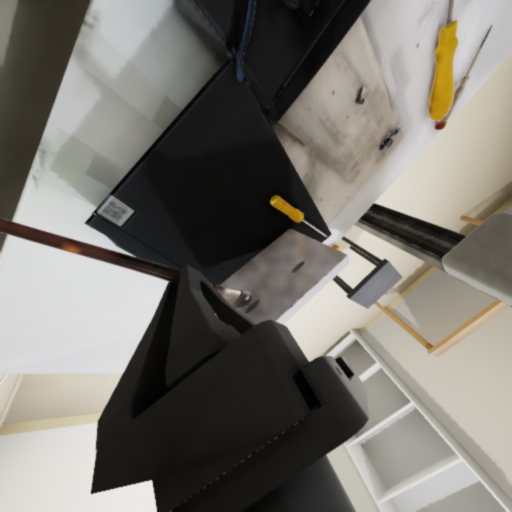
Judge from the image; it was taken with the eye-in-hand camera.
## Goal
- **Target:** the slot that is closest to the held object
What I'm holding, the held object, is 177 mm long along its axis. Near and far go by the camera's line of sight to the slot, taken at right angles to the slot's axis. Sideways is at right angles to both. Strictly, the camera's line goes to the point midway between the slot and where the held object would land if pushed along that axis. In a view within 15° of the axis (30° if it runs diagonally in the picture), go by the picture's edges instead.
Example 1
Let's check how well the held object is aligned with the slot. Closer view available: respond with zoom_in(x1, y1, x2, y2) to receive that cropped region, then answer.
zoom_in(190, 230, 290, 330)
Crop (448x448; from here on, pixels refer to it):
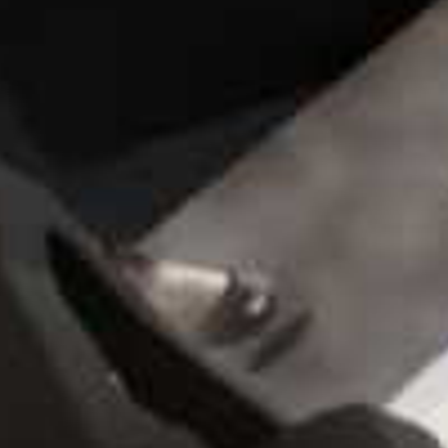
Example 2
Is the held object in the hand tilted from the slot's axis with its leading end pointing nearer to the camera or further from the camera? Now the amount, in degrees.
15° further
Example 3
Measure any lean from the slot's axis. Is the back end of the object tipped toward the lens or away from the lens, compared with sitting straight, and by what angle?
Toward the lens, 15°
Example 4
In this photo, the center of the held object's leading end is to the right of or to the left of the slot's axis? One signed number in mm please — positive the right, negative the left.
+0.6
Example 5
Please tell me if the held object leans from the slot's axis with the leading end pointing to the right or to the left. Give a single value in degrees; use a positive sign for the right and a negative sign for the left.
+15
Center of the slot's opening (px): (281, 342)
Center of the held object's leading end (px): (269, 324)
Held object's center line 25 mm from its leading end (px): (217, 307)
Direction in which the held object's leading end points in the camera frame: [0.43, 0.37, 0.82]
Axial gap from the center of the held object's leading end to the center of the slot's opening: 10.8 mm
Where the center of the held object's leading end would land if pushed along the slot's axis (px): (286, 346)
